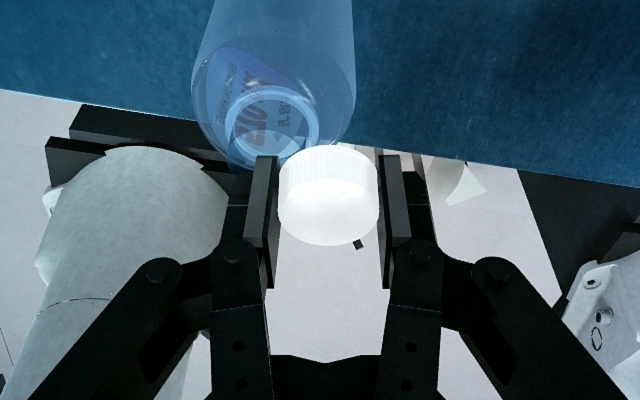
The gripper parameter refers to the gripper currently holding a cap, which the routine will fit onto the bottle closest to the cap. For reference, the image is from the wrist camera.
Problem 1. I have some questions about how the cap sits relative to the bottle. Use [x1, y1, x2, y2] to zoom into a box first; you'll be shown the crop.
[120, 0, 500, 380]
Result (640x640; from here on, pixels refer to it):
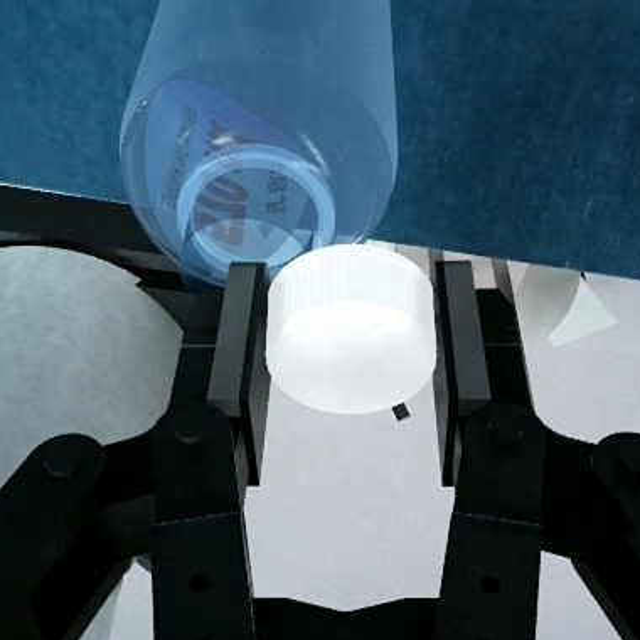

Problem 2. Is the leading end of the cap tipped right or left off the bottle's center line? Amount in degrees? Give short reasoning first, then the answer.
Leading end at [351, 305]
10 mm back along its center line: [351, 344]
If it were straight, that would be at [351, 341]
The difference has a component of 0.6 px right
At about 5.45 px/mm, that's 0.6 / 5.45 = 0.1 mm
Its rear end leans asin(0.1 / 10) = 1° that way, so its leading end points left
Answer: 1° left

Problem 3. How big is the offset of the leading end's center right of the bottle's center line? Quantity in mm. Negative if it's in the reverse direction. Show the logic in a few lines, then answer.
Leading end at [351, 305], bottle at [256, 221]
Gap along the axis ≈ 17.4 mm
Pushed straight on, it lands at [350, 248]
Its miss has a component of 96.3 px right
Scale that way ≈ 4.98 px/mm
Offset = 96.3 / 4.98 = 19.3 mm
Answer: 19.3

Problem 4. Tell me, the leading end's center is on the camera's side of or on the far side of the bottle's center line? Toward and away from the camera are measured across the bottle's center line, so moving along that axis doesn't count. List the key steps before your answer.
Leading end at [351, 305], bottle at [256, 221]
Gap along the axis ≈ 17.4 mm
Pushed straight on, it lands at [350, 248]
Its miss has a component of 21.4 px away from the camera
Scale that way ≈ 3.98 px/mm
Offset = 21.4 / 3.98 = 5.4 mm
Answer: far side

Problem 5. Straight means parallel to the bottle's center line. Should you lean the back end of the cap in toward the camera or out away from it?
toward

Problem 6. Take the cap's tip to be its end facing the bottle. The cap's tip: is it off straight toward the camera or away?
Toward, by 5°.

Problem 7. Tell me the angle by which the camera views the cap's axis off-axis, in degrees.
46

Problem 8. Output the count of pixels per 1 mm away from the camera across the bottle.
4.1

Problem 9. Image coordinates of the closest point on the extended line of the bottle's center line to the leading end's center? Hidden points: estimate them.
[249, 277]
